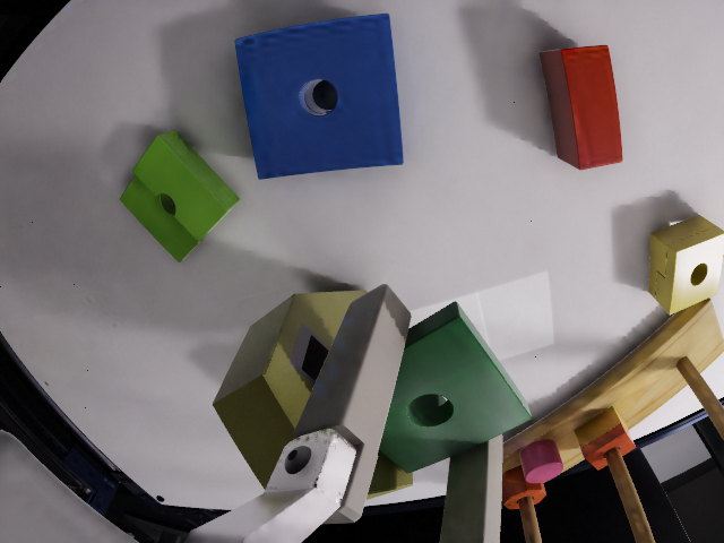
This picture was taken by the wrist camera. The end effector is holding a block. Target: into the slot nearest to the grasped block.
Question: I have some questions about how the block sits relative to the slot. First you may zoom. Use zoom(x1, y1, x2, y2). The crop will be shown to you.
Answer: zoom(240, 253, 530, 543)
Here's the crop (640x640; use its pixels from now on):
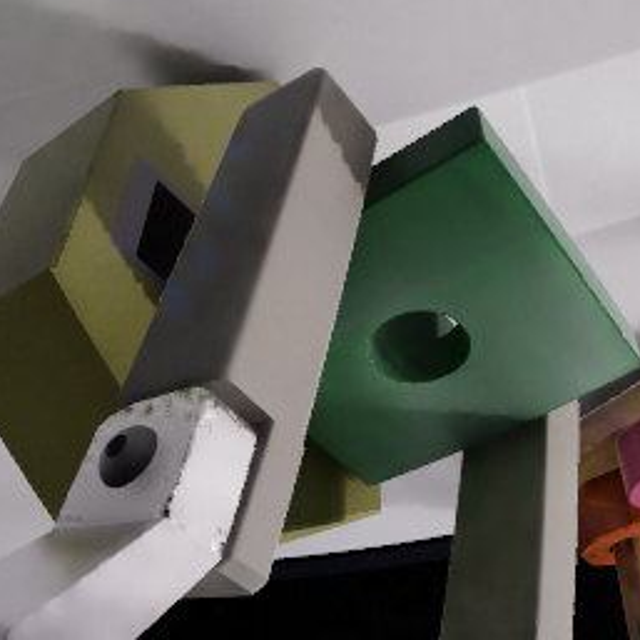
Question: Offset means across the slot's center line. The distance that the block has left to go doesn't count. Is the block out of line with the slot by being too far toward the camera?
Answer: Yes
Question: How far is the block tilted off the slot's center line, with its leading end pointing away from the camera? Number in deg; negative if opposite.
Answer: -1.4
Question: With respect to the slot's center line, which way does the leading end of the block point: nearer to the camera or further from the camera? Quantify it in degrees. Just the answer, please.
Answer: 1.4° nearer
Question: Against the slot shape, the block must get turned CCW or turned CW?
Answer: CCW
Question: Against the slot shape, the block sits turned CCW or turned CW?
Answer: CW
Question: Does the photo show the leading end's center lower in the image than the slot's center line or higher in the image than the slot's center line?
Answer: Lower
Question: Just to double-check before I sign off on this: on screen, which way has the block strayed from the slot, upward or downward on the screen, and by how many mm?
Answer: Downward, 13.7 mm
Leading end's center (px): (283, 372)
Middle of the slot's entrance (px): (253, 309)
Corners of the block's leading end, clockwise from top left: (191, 239), (370, 414), (369, 488), (169, 312)
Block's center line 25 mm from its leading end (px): (393, 320)
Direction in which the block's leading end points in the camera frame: [-0.78, 0.53, 0.33]
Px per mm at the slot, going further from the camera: 2.6
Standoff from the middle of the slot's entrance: 1.9 mm
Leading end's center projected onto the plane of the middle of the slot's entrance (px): (275, 375)
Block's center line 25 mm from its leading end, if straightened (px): (392, 321)
